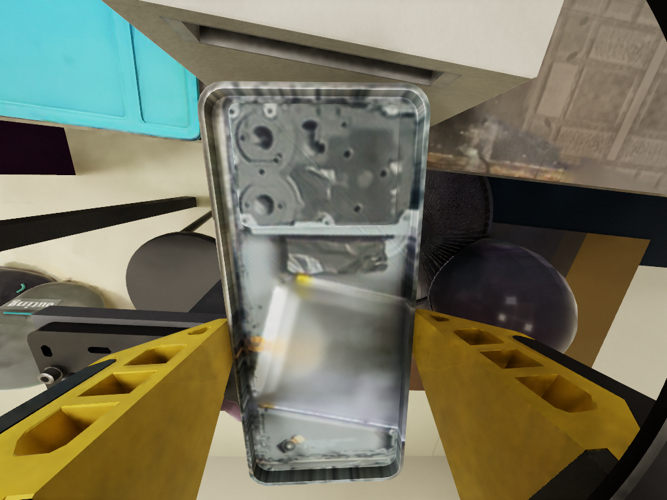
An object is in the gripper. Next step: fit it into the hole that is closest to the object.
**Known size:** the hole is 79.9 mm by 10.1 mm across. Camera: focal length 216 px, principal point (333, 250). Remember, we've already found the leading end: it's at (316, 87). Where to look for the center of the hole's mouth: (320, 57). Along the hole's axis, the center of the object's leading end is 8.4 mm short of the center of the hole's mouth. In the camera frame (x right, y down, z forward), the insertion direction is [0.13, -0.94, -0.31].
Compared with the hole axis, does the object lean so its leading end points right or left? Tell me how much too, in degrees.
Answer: Left, 7.6°
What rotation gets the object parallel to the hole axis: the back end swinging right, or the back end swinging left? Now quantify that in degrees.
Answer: Left, 7.6°
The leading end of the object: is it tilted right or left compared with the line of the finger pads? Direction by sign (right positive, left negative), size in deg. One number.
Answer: 0.5
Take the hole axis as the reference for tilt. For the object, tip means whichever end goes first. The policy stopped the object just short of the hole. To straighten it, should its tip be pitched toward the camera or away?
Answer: Its tip should be pitched toward the camera.
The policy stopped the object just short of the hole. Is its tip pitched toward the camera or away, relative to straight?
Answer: Its tip is pitched away from the camera.
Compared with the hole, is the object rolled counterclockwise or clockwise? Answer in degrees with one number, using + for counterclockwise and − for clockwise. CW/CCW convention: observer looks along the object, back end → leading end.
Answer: 0.4
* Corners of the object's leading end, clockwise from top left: (207, 80), (420, 83), (412, 93), (217, 91)
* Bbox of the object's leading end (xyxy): [207, 80, 420, 93]
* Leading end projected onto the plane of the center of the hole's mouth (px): (319, 56)
